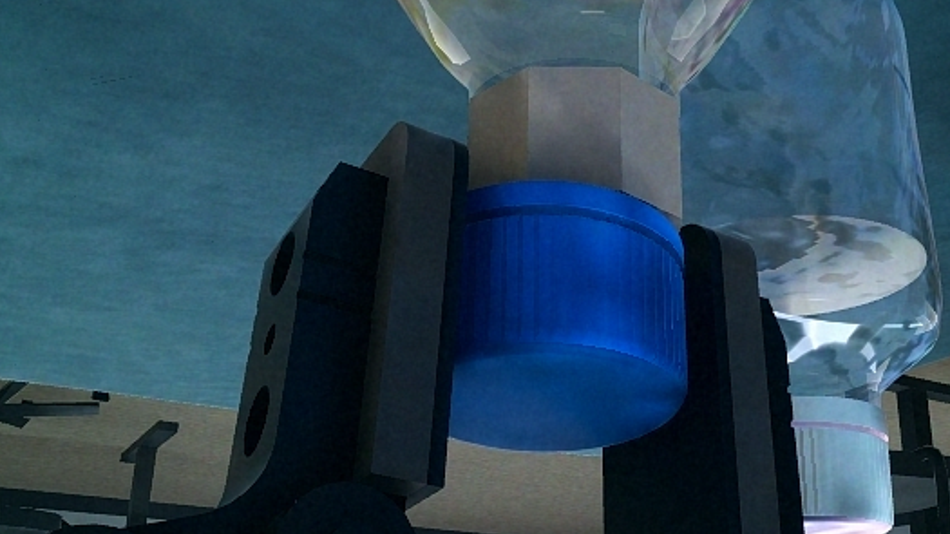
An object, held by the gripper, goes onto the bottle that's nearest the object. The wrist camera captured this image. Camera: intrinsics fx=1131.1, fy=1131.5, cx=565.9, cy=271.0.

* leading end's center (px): [544, 255]
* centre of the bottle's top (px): [572, 236]
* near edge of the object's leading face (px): [543, 178]
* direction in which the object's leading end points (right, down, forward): [0.00, -0.87, 0.49]
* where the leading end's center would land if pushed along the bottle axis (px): [544, 234]
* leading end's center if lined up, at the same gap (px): [572, 257]
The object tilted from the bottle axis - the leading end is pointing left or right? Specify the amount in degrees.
1° left
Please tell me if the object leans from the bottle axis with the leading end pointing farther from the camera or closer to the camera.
farther
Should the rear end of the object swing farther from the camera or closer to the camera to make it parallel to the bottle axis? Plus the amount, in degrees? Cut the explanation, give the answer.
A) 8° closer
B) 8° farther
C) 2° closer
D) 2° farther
B
